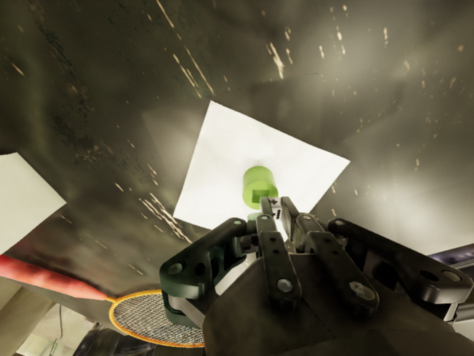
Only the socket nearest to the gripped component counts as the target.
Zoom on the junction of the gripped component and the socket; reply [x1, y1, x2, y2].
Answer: [220, 160, 320, 260]
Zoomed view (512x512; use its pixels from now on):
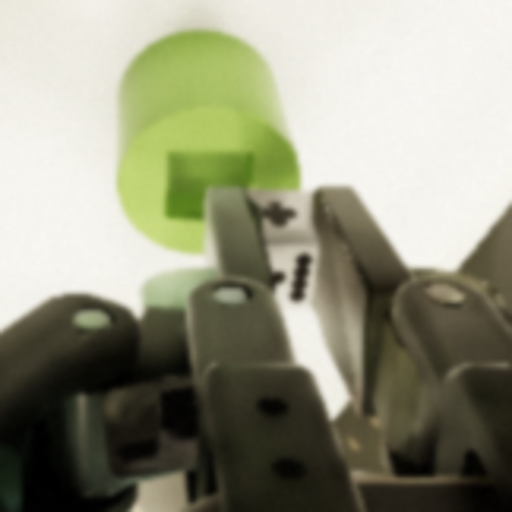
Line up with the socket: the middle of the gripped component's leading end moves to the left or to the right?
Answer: Left
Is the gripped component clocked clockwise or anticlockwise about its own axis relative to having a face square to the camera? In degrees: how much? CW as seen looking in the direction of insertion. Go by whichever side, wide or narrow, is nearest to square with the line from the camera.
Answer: Clockwise, 17°
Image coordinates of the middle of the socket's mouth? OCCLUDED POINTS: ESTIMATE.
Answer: [208, 186]
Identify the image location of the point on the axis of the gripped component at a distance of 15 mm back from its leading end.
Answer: [277, 275]
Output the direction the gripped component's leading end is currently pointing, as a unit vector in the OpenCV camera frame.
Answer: [0.02, -0.51, 0.86]
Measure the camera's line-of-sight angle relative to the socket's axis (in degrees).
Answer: 37°
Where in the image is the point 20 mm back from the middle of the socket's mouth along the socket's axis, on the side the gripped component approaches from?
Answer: [217, 251]
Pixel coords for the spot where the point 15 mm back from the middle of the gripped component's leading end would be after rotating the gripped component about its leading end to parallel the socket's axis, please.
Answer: [277, 275]
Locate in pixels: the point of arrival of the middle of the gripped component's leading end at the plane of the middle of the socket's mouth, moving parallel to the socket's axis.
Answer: [256, 176]
